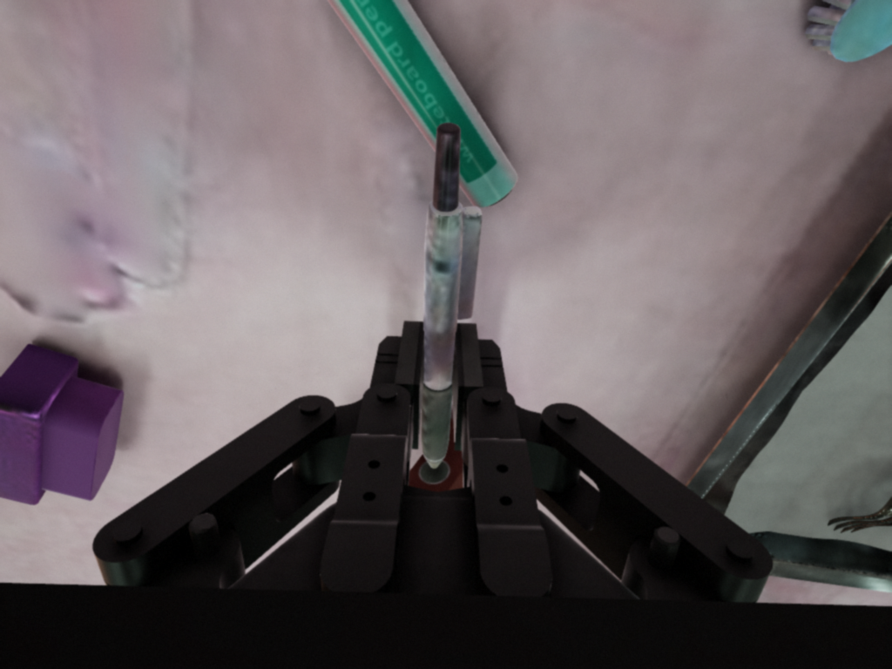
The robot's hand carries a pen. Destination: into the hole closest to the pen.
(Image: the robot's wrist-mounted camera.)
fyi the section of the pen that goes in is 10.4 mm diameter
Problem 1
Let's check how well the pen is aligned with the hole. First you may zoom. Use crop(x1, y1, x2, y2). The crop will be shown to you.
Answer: crop(360, 390, 500, 530)
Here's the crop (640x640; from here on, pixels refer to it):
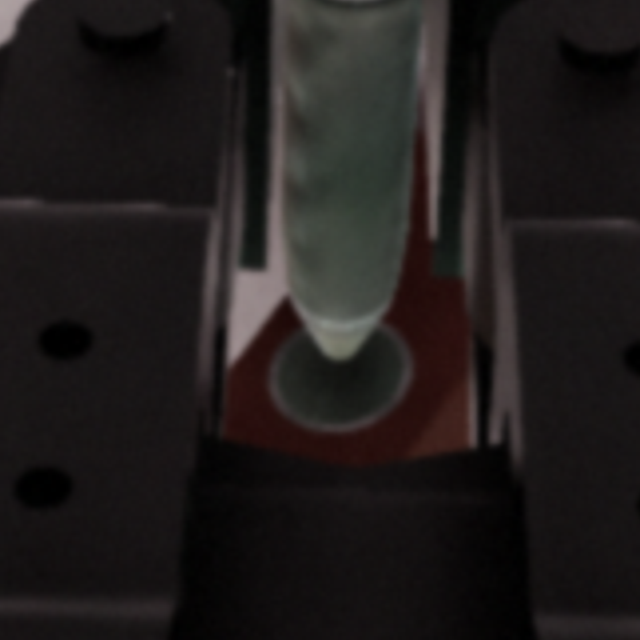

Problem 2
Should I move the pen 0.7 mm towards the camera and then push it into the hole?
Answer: Not yet. That move goes the wrong way. Tilt the pen's tail end 7° left and 9° away from the camera, pivoting on its leading end. Move the pen 0.7 mm away from the camera. Then push it straight in.

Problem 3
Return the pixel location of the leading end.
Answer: [339, 345]

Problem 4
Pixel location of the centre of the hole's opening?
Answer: [340, 372]

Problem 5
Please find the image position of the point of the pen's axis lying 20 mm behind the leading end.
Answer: [344, 212]

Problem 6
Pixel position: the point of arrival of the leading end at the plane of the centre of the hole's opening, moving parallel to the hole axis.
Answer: [345, 377]
